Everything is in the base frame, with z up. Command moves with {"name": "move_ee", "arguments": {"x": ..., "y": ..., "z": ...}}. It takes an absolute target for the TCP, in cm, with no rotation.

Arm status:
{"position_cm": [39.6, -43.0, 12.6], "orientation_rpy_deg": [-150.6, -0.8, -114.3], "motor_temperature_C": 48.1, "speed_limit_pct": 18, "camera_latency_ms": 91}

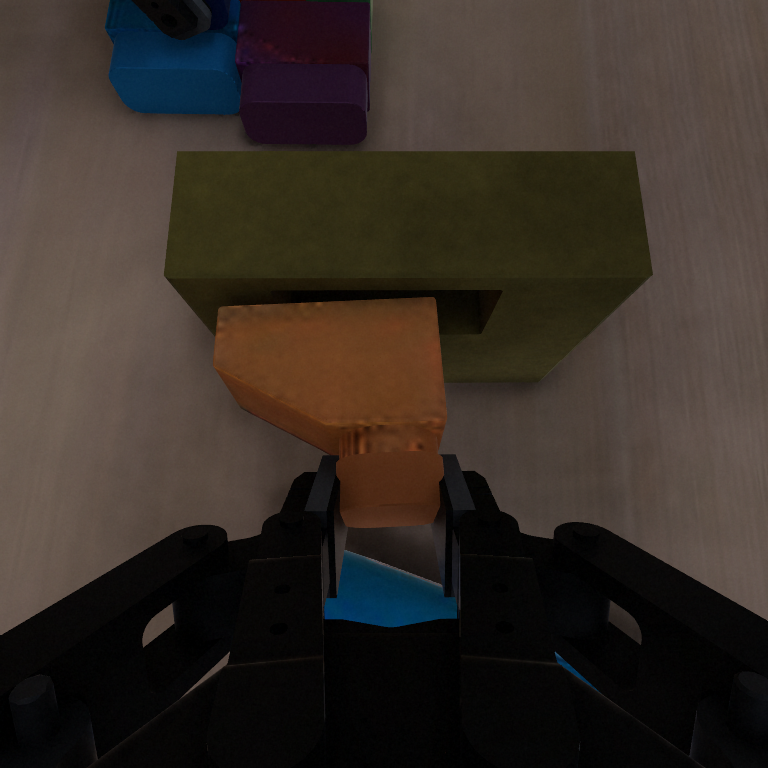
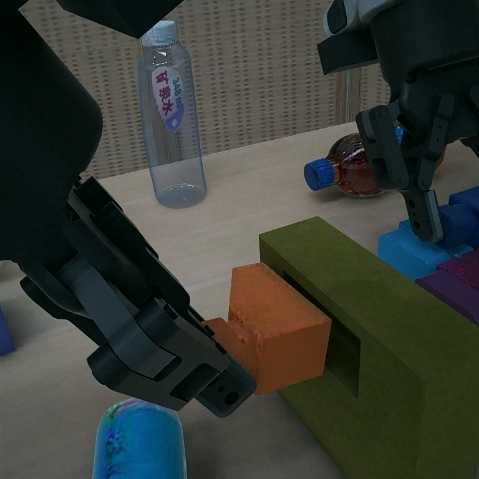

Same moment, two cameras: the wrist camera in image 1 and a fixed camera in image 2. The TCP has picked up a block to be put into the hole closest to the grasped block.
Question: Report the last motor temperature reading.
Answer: 48.1 C
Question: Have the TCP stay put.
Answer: {"name": "move_ee", "arguments": {"x": 39.6, "y": -43.0, "z": 12.6}}
